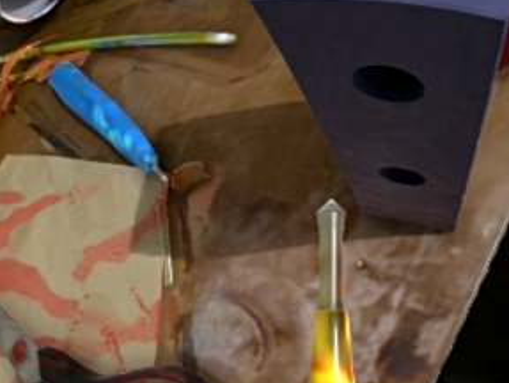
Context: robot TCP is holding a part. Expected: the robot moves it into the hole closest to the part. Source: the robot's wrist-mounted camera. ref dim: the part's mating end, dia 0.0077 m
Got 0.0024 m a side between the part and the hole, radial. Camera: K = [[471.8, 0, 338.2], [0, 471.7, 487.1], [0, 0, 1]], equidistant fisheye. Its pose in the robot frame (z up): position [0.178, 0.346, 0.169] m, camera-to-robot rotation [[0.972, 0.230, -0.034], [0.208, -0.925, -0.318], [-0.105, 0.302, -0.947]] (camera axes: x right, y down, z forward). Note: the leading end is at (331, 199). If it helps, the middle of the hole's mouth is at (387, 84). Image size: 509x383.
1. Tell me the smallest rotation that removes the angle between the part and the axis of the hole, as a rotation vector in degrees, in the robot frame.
[-2, 0, -12]
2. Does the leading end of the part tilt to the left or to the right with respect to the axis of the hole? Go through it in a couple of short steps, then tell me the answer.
Leading end at (331, 199)
20 mm back along its center line: (331, 320)
If it were straight, that would be at (304, 318)
The difference has a component of 26.8 px to the right
At about 6.37 px/mm, that's 26.8 / 6.37 = 4.2 mm
Its tail end leans asin(4.2 / 20) = 12° that way, so its leading end points to the left
Final answer: left
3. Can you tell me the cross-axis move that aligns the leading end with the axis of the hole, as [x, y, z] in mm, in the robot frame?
[4.5, 0.0, 0.0]
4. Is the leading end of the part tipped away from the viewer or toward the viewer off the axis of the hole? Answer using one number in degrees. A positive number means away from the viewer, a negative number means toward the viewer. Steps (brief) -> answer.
If it were straight, the part would be seen about 74° from end-on
It's seen about 75° from end-on
Its tail end leans 75 - 74 = 1° away from the viewer, so its leading end points toward the viewer
Final answer: -1
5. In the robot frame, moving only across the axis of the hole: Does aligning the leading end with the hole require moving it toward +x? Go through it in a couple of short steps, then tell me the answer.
Move to the right ≈ 4.4 mm, along [0.99, 0.00, -0.15]
Move away from the viewer ≈ -0.6 mm, along [-0.15, 0.00, -0.99]
x: 4.4 × 0.99 + -0.6 × -0.15 = 4.4 mm
Final answer: yes
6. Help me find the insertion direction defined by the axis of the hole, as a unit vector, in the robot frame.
[0.00, 1.00, 0.00]
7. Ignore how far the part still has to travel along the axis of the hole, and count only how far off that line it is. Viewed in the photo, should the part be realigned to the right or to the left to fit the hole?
Right
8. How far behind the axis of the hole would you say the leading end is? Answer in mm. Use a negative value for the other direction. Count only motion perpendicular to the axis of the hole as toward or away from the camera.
0.6
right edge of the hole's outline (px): (425, 94)
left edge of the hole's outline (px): (350, 76)
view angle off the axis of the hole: 60°
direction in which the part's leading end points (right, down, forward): [0.00, -0.94, -0.34]
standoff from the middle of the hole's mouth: 23.1 mm
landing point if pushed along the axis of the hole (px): (360, 80)
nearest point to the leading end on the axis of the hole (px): (359, 203)
